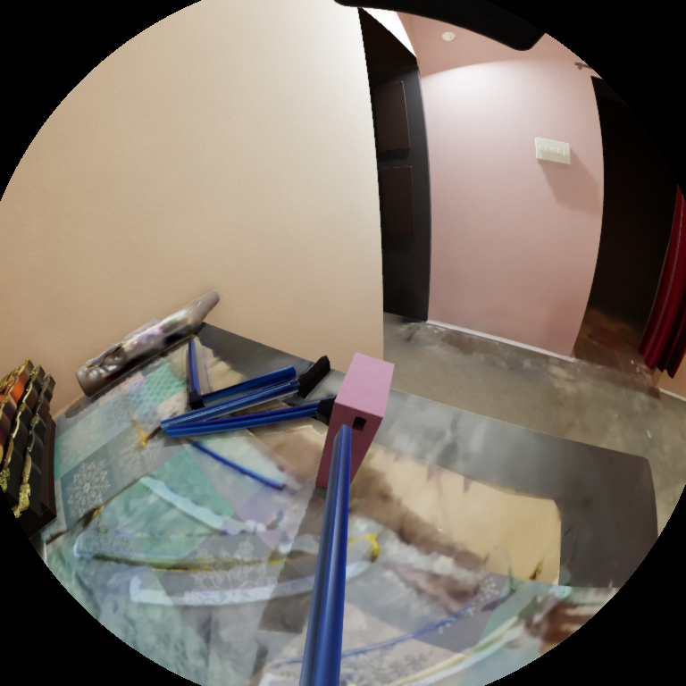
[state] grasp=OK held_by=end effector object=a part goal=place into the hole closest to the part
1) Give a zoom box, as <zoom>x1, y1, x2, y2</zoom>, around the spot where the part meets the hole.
<zoom>250, 330, 440, 520</zoom>
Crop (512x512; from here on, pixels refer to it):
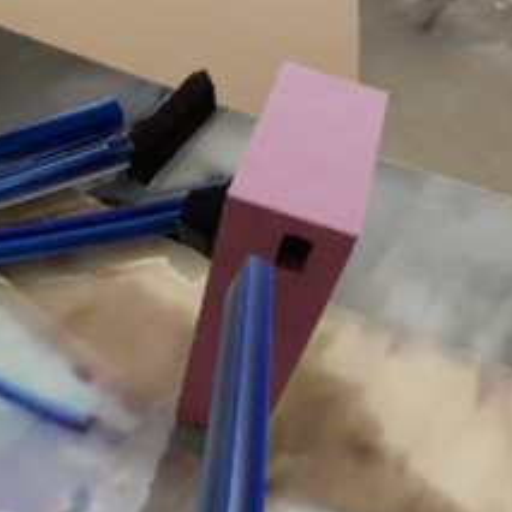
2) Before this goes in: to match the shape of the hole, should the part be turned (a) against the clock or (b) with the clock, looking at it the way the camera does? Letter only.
a
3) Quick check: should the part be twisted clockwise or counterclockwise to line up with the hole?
counterclockwise
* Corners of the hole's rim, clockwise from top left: (284, 232), (315, 242), (302, 274), (273, 265)
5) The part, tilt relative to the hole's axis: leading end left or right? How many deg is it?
Left, 8.7°
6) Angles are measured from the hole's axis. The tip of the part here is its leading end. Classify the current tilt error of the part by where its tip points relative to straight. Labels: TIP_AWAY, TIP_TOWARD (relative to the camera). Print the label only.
TIP_AWAY
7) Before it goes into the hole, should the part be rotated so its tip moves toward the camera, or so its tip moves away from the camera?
It should be rotated so its tip moves toward the camera.
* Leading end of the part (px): (250, 278)
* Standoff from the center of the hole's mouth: 14.7 mm
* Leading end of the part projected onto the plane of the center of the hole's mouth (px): (272, 214)
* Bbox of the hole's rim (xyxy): [273, 232, 315, 274]
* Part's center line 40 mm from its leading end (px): (233, 465)
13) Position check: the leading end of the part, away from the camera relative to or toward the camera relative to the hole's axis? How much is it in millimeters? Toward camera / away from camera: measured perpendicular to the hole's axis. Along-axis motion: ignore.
Toward, 8.7 mm
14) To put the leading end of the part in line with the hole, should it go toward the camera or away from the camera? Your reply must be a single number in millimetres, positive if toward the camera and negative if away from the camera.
-8.7
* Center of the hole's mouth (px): (293, 254)
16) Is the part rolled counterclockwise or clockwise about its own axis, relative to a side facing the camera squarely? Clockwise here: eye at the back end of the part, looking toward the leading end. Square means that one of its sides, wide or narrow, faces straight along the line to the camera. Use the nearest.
Clockwise
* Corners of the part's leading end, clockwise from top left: (249, 252), (275, 263), (250, 303), (225, 292)
